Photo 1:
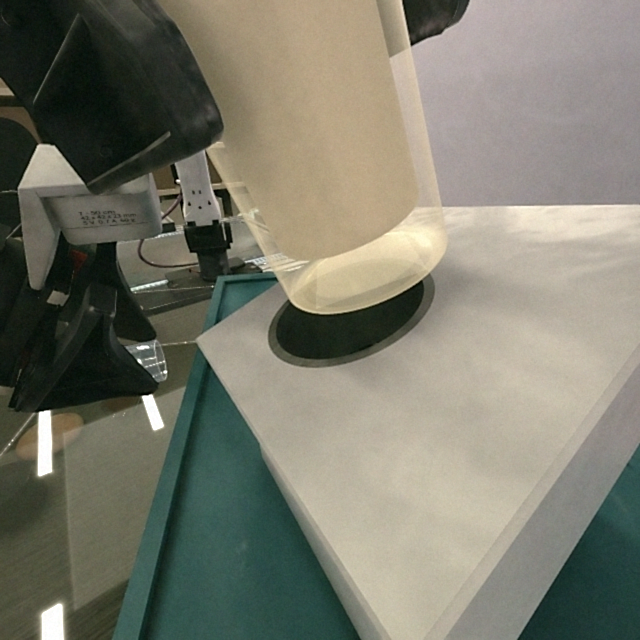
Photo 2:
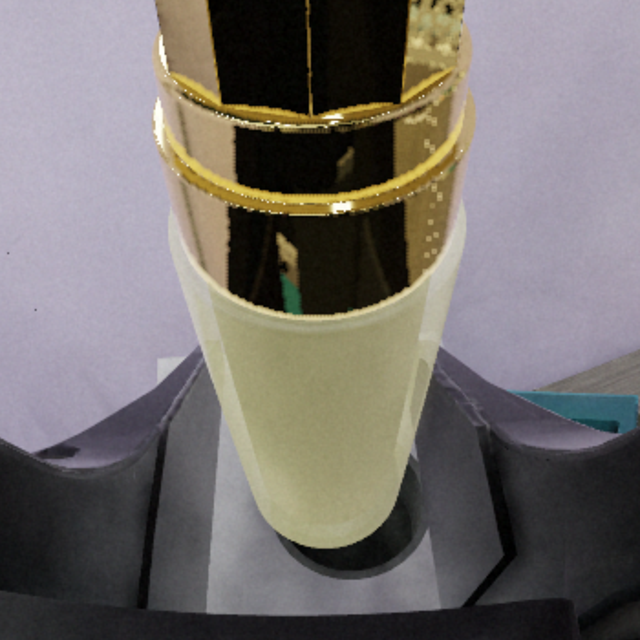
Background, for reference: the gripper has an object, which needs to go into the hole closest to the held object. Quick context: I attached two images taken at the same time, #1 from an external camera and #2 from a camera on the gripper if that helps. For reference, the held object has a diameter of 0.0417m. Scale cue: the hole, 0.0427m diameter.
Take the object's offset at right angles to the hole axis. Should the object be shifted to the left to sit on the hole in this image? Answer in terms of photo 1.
Yes
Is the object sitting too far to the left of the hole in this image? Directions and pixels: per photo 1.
No
